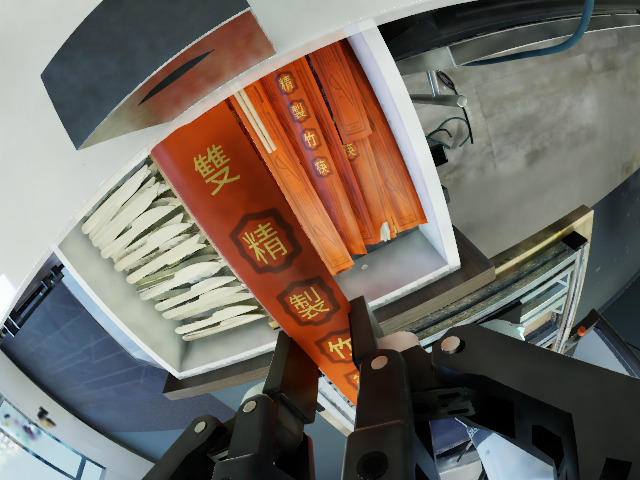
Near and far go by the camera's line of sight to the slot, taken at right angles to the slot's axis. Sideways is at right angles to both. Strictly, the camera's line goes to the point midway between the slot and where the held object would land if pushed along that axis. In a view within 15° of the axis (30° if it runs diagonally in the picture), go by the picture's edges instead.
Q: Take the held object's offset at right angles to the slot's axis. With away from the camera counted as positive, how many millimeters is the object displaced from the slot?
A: -3 mm
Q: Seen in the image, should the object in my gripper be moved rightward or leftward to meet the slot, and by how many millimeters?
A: Rightward, 5 mm
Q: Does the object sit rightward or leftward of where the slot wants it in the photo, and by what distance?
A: Leftward, 5 mm
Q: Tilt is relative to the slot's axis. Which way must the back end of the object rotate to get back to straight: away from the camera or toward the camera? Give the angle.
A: Away from the camera, 3°
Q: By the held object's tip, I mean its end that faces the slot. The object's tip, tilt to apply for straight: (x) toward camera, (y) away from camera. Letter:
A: x
